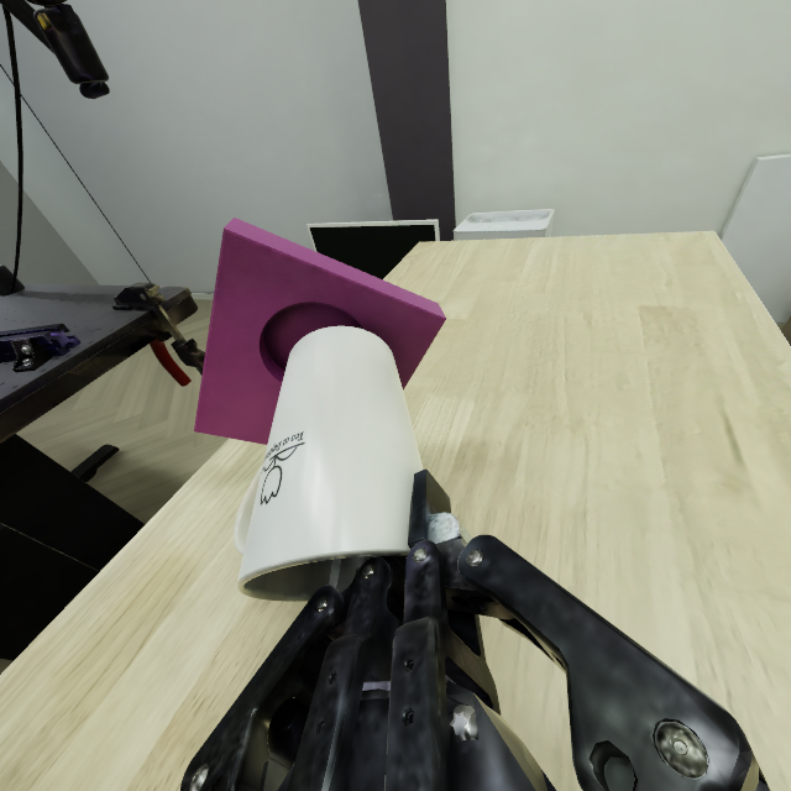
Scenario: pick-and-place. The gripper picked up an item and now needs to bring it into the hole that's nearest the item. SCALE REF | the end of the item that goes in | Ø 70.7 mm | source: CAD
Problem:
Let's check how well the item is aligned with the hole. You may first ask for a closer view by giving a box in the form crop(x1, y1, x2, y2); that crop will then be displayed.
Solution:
crop(140, 260, 570, 690)
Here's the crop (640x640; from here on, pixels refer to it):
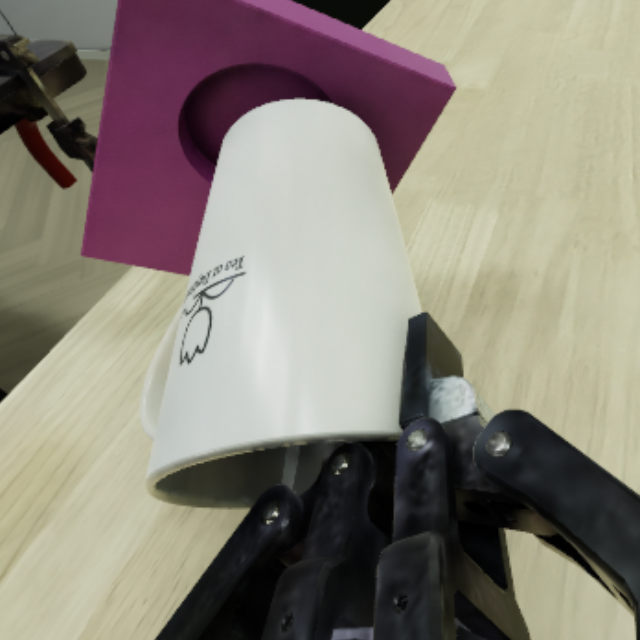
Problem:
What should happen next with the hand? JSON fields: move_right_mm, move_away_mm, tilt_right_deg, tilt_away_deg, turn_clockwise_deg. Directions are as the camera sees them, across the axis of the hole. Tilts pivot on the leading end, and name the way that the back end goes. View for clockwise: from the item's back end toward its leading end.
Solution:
{"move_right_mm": -17.7, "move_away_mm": -2.2, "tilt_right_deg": 1, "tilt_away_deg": -11, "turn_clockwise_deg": 0}
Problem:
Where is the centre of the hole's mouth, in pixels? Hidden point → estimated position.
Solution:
[263, 138]
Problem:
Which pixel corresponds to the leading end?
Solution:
[303, 156]
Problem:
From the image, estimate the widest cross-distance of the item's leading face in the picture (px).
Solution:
153
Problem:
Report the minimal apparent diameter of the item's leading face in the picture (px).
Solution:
106
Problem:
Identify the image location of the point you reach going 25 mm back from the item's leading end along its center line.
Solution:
[303, 199]
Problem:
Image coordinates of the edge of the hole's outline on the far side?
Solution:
[263, 200]
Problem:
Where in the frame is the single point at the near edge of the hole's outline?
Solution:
[262, 63]
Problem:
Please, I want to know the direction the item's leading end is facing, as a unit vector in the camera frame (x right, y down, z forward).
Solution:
[-0.10, -0.78, 0.62]
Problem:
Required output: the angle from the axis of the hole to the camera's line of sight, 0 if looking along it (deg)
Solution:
33
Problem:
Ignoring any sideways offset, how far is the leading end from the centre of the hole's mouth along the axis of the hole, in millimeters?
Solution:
9.5 mm
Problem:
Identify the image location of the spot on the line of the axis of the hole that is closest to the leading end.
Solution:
[262, 150]
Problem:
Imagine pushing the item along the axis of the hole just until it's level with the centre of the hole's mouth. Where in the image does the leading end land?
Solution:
[302, 144]
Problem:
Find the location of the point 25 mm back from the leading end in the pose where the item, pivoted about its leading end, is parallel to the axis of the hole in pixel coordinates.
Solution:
[304, 191]
